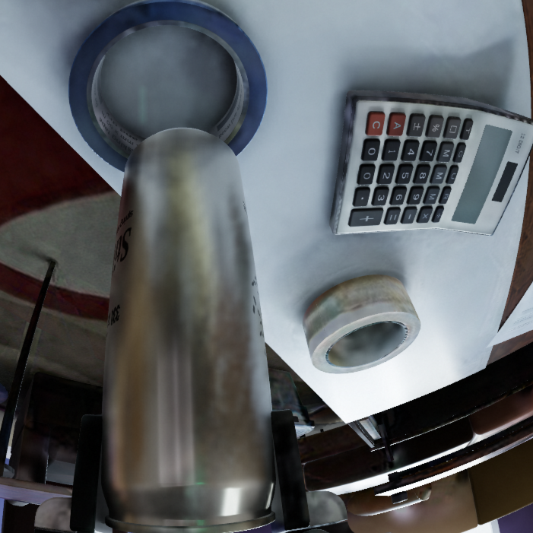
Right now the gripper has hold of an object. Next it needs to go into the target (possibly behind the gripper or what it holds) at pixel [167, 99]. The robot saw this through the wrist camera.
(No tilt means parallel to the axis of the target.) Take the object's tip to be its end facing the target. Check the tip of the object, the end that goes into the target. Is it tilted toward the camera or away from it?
Toward the camera
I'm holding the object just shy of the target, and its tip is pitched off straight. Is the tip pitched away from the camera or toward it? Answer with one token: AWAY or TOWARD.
TOWARD
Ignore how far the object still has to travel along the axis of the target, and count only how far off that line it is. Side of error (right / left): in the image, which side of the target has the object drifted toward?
Right
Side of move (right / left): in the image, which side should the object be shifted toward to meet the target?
Left
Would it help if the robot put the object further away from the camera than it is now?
No
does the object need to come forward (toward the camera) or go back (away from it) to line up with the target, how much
forward, 31.9 mm
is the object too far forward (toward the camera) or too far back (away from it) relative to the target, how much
too far back, 31.9 mm
